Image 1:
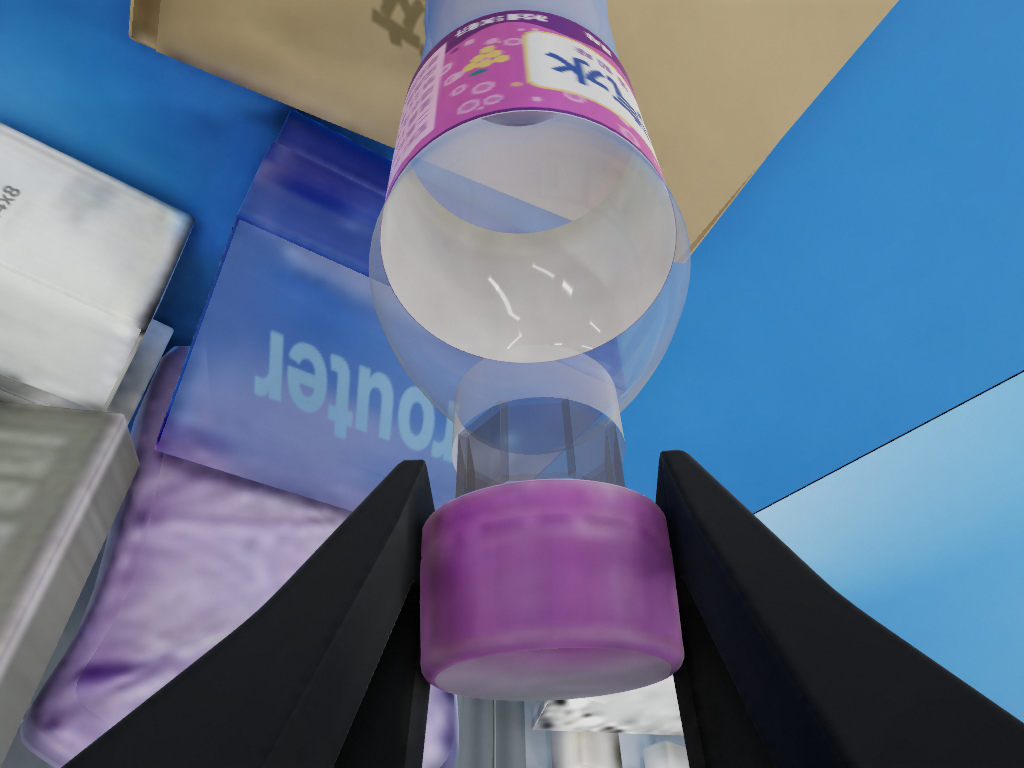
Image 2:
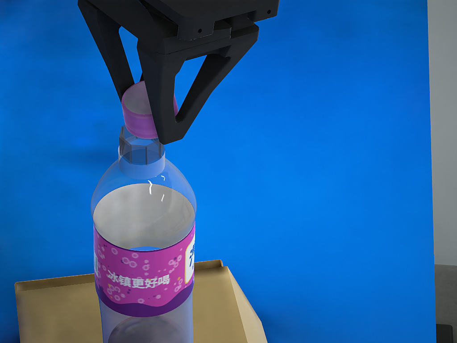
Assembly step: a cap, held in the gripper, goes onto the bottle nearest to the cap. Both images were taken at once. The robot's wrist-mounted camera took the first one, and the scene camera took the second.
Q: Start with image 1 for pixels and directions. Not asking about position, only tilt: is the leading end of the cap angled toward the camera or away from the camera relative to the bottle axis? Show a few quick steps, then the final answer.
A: Leading end at (543, 532)
10 mm back along its center line: (548, 613)
If it were straight, that would be at (547, 608)
The difference has a component of 6.7 px away from the camera
At about 4.0 px/mm, that's 6.7 / 4.0 = 1.7 mm
Its rear end leans asin(1.7 / 10) = 10° that way, so its leading end points toward the camera
Final answer: Toward

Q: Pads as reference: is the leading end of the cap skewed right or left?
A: Left

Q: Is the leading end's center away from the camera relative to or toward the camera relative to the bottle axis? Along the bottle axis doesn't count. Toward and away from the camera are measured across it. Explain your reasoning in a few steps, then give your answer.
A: Image 1: leading end at (543, 532), bottle at (542, 523)
Image 2: leading end at (152, 119), bottle at (141, 133)
Let g be the gap along the axis, d the offset away from image 1's camera, and s the offset to the right in image 1
s ≈ 0.1 mm
In image 1 it looks 1.1 mm out along the axis: 0.84 g + 0.54 d = 1.1
In image 2 it looks 7.5 mm out along the axis: 0.77 g - 0.37 d - 0.52 s = 7.5
Solving: g = 6.2 mm, d = -7.6 mm
Final answer: Toward

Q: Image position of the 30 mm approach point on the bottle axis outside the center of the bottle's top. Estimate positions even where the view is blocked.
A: (556, 761)

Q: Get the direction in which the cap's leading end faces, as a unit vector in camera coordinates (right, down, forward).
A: [-0.04, -0.82, 0.57]

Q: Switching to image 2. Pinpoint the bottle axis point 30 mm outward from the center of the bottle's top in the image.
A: (140, 90)

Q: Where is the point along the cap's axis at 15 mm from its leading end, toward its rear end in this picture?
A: (148, 100)

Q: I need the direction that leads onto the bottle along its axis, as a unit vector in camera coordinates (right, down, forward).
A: [-0.02, 0.75, 0.66]

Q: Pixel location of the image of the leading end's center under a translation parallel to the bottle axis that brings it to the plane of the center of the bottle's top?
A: (152, 128)

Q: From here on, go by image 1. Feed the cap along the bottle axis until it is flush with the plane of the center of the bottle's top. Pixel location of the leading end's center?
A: (541, 491)

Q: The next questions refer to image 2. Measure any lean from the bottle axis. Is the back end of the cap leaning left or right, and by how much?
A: Left, 8°

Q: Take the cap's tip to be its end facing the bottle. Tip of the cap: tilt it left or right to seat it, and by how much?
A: Left by 8°

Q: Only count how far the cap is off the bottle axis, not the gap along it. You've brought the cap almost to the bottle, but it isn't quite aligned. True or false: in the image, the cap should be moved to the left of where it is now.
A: True

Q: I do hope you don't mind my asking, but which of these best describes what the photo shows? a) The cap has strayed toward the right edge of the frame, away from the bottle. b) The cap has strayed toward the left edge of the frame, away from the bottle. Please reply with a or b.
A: a
